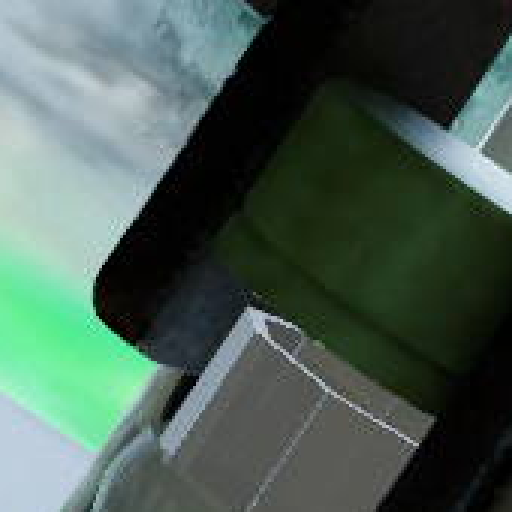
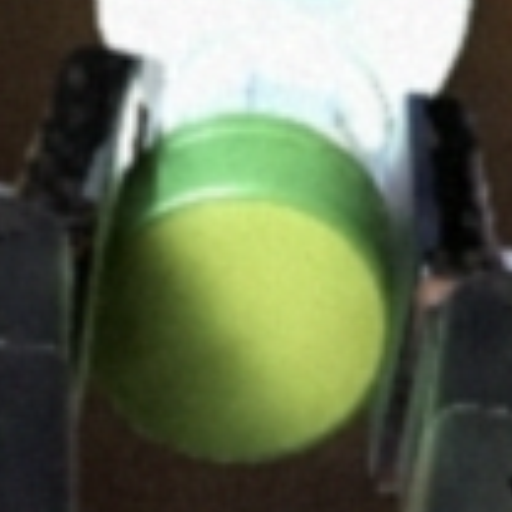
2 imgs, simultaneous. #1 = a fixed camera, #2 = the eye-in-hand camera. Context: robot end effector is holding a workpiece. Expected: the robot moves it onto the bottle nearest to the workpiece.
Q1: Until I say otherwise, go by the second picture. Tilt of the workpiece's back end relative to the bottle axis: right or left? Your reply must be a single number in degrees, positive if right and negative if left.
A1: 0
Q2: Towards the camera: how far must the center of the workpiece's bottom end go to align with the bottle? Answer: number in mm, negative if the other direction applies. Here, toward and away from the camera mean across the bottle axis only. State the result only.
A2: 2
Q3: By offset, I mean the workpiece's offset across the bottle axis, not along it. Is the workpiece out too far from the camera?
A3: Yes
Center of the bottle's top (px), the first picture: (365, 390)
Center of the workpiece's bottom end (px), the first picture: (362, 345)
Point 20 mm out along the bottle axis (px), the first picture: (511, 174)
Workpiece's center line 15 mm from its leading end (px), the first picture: (473, 183)
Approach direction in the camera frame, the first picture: [-0.56, 0.82, 0.08]
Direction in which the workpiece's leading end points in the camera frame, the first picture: [-0.57, 0.82, 0.07]
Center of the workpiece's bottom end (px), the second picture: (246, 247)
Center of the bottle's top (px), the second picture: (266, 218)
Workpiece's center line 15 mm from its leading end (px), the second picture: (239, 325)
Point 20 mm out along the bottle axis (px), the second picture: (257, 324)
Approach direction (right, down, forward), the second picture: [-0.04, -0.36, 0.93]
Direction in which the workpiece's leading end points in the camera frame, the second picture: [-0.05, -0.35, 0.93]
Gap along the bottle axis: 3 mm
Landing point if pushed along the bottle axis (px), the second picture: (248, 233)
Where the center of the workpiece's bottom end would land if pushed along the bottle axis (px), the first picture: (341, 376)
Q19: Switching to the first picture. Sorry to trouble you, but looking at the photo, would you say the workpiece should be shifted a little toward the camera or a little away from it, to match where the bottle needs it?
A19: away
